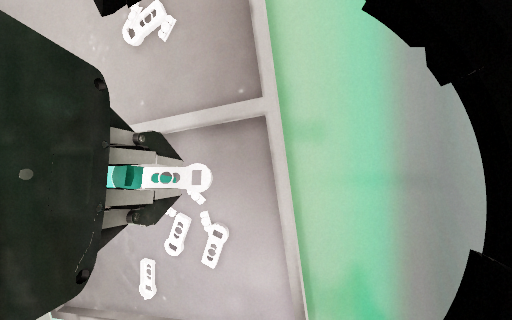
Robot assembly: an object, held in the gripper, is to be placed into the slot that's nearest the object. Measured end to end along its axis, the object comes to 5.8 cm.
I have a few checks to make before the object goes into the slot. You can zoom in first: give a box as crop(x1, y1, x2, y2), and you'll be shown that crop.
crop(90, 120, 220, 250)
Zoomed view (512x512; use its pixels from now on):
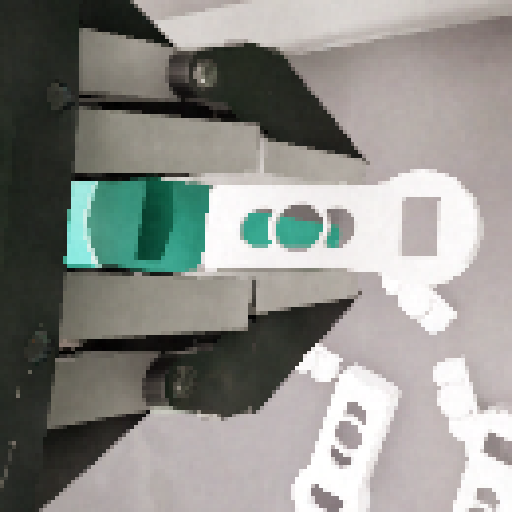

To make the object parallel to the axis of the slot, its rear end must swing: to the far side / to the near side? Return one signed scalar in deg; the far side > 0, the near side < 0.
-15

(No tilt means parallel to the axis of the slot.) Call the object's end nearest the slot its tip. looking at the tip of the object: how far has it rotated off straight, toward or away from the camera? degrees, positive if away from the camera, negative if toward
-15°

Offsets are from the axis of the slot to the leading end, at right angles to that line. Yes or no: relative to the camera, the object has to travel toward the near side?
No

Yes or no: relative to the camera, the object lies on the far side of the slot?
No

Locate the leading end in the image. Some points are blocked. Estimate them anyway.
(216, 229)

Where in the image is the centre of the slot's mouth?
(157, 219)

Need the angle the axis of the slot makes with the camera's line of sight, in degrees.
41

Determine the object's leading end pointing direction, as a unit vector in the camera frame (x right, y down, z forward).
[-1.00, 0.00, 0.02]

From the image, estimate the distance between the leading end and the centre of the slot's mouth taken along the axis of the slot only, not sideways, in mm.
20.7

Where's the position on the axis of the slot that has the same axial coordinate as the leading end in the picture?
(230, 219)

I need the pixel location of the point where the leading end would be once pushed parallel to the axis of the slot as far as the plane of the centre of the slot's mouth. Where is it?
(142, 228)
